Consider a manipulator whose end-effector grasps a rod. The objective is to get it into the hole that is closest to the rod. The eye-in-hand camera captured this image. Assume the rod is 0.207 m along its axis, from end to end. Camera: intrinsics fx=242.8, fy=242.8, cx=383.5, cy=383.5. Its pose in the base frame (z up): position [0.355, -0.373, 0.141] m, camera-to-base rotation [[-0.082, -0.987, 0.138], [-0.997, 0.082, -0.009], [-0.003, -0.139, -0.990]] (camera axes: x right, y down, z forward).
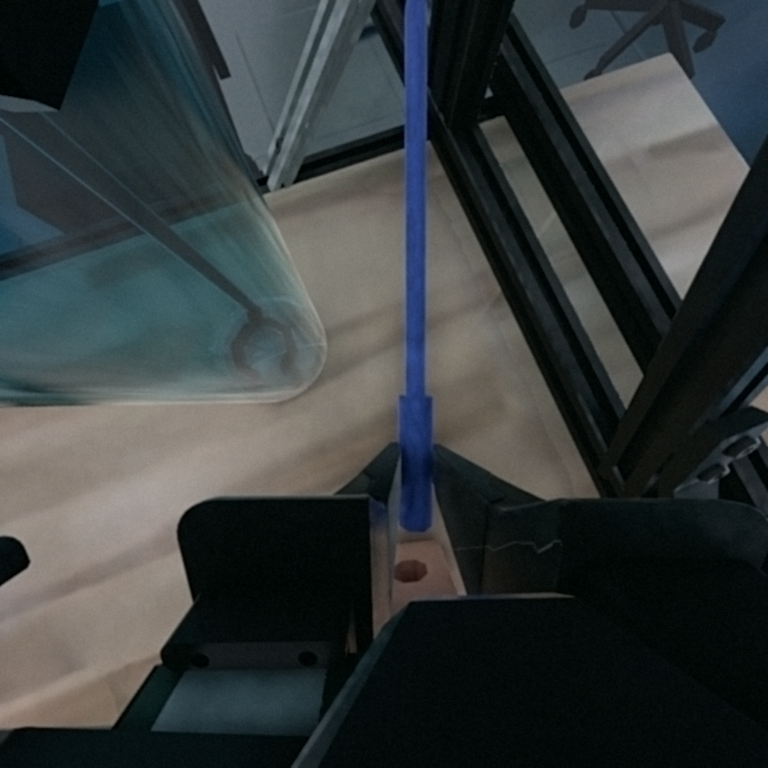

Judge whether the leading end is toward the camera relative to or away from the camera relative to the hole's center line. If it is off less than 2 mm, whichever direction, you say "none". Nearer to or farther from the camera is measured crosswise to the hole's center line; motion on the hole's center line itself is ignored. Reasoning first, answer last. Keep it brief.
Leading end at [414, 522], hole at [409, 570]
Gap along the axis ≈ 21.2 mm
Pushed straight in, it lands at [421, 575]
Its miss has a component of 6.0 px toward the camera
Scale that way ≈ 1.49 px/mm
Offset = 6.0 / 1.49 = 4.0 mm
Answer: Toward
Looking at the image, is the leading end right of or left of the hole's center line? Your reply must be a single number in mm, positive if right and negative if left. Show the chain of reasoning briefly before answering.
Leading end at [414, 522], hole at [409, 570]
Gap along the axis ≈ 21.2 mm
Pushed straight in, it lands at [421, 575]
Its miss has a component of 11.3 px right
Scale that way ≈ 2.32 px/mm
Offset = 11.3 / 2.32 = 4.9 mm
Answer: 4.9
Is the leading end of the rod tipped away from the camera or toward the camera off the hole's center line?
Away
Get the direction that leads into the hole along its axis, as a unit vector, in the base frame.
[-1.00, -0.03, 0.00]
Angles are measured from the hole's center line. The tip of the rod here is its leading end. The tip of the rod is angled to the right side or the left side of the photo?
It is angled to the left side.
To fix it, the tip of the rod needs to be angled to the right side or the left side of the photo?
It needs to be angled to the right side.
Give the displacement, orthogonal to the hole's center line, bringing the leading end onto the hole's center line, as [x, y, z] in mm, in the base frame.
[-0.1, 4.7, -4.2]
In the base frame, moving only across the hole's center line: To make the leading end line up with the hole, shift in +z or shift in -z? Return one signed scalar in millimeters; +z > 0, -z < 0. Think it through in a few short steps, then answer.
Move right ≈ -4.9 mm, along [0.03, -1.00, 0.05]
Move away from the camera ≈ 4.0 mm, along [0.00, -0.05, -1.00]
z: -4.9 × 0.05 + 4.0 × -1.0 = -4.2 mm
Answer: -4.2
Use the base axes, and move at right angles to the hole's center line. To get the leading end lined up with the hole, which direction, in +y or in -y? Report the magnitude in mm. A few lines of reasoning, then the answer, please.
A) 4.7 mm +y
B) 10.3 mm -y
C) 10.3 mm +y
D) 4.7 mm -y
Move right ≈ -4.9 mm, along [0.03, -1.00, 0.05]
Move away from the camera ≈ 4.0 mm, along [0.00, -0.05, -1.00]
y: -4.9 × -1.0 + 4.0 × -0.05 = 4.7 mm
Answer: A
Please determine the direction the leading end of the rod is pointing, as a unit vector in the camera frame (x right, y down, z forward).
[0.01, 1.00, 0.06]
